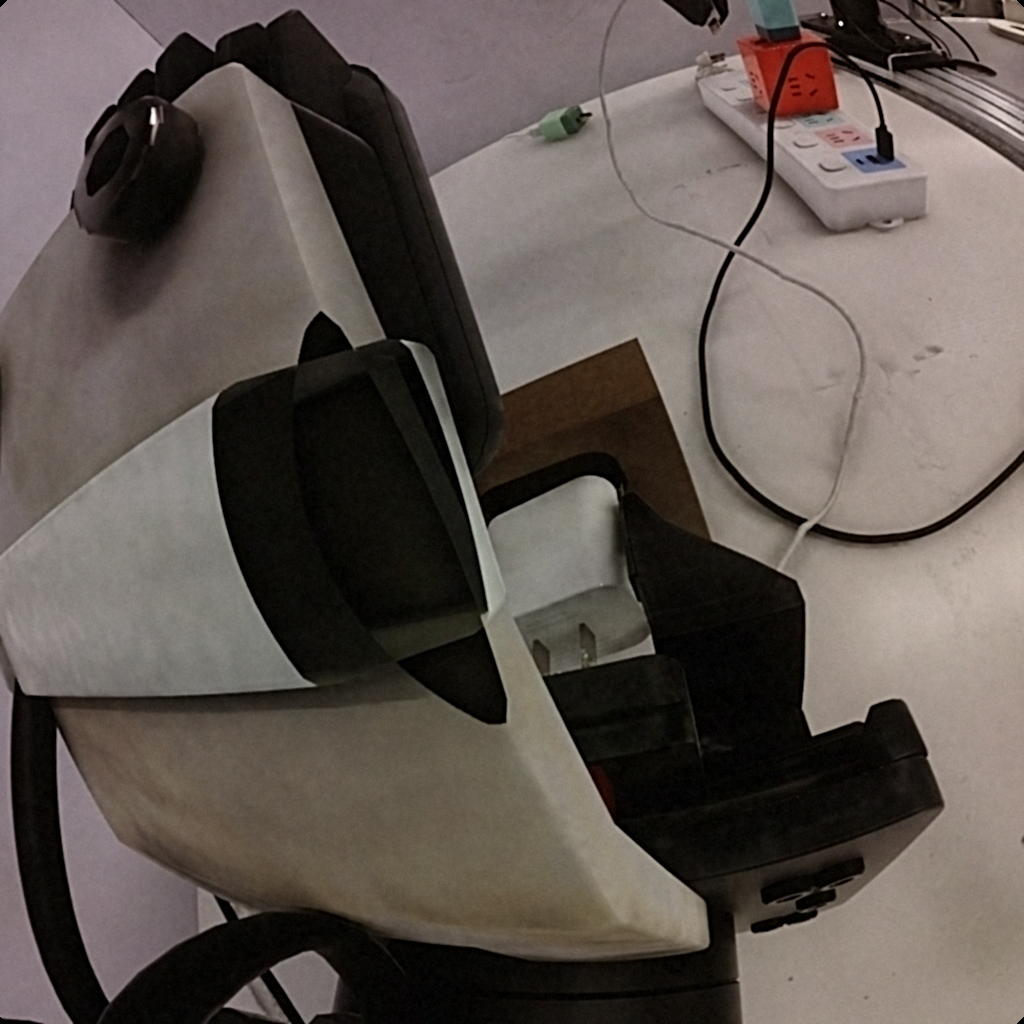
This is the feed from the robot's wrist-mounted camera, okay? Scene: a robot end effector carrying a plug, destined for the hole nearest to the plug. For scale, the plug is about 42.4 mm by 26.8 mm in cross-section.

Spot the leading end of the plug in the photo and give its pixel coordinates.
(558, 526)

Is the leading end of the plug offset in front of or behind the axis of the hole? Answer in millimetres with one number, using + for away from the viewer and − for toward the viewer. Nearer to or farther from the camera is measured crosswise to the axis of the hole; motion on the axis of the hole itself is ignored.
8.1

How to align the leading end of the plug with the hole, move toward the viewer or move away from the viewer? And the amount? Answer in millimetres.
Toward, 8.1 mm

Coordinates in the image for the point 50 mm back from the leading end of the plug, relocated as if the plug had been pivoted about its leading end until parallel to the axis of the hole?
(582, 688)

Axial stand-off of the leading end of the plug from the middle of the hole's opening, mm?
6.5 mm

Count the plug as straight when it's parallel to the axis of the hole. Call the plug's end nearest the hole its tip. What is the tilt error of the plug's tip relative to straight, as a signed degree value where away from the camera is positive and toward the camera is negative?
+19°

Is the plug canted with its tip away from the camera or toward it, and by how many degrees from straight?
Tip away from the camera, 19°

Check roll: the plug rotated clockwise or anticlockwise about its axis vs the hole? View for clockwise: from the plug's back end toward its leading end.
Anticlockwise

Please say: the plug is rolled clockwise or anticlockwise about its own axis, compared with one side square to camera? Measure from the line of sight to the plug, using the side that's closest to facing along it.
Anticlockwise

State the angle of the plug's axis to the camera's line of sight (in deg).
41°

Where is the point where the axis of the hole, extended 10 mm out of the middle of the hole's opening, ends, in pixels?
(559, 523)

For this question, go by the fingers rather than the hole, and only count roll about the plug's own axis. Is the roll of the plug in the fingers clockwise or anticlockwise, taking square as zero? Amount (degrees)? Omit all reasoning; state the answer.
Anticlockwise, 11°

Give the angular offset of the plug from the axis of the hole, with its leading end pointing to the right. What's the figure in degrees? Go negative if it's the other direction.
4

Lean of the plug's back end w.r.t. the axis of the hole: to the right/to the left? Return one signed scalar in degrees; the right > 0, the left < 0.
-4

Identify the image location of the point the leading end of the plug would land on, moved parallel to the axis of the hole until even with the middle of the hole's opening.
(555, 509)

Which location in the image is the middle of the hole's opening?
(554, 494)
